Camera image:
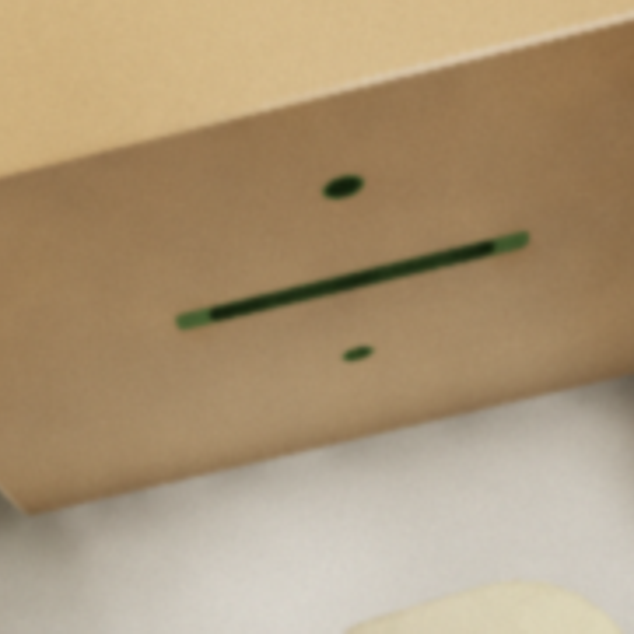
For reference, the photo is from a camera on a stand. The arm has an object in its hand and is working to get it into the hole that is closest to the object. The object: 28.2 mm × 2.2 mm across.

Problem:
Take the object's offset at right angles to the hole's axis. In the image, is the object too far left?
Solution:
Yes
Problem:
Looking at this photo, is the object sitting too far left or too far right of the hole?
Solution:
It's sitting too far left.
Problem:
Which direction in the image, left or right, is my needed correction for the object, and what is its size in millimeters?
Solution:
Right, 2 mm
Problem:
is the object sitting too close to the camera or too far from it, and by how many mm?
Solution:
too close to the camera, 2 mm
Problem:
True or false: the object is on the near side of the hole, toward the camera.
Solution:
True
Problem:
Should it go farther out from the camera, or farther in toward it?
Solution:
Farther out from the camera, 2 mm.
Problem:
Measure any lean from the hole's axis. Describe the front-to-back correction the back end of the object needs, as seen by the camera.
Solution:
Leaning away from the camera
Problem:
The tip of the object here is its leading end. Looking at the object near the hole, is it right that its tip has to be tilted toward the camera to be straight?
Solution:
Yes
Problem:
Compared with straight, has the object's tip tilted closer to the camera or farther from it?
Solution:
Farther from the camera.
